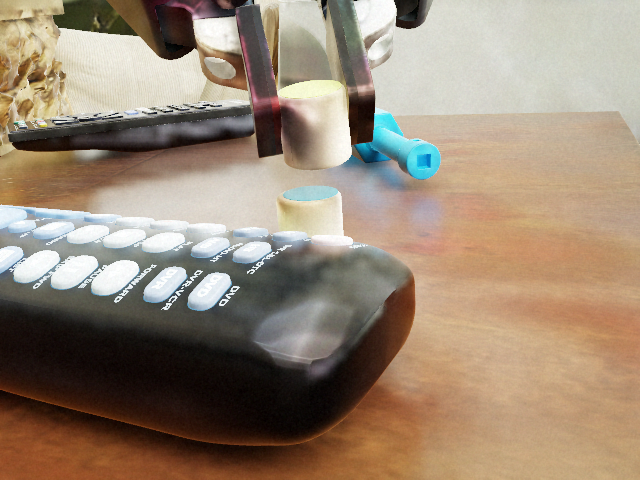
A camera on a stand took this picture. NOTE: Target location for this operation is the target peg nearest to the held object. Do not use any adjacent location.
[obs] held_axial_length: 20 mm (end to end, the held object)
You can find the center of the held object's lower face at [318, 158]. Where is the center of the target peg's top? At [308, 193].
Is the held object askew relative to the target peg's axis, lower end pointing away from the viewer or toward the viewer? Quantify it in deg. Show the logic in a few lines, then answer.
Lower end at [318, 158]
10 mm back along its center line: [313, 123]
If it were straight, that would be at [315, 122]
The difference has a component of 0.9 px toward the viewer
At about 0.61 px/mm, that's 0.9 / 0.61 = 1.5 mm
Its back end leans asin(1.5 / 10) = 9° that way, so its lower end points away from the viewer
=> away, 9°
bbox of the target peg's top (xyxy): [276, 185, 340, 202]
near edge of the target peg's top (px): [308, 202]
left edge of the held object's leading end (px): [284, 162]
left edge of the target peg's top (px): [275, 195]
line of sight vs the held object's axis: 69°
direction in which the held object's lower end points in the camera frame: [0.11, 0.88, 0.46]
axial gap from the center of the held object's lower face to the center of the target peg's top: 9.8 mm
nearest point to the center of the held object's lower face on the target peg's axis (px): [305, 158]
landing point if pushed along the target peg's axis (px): [320, 193]
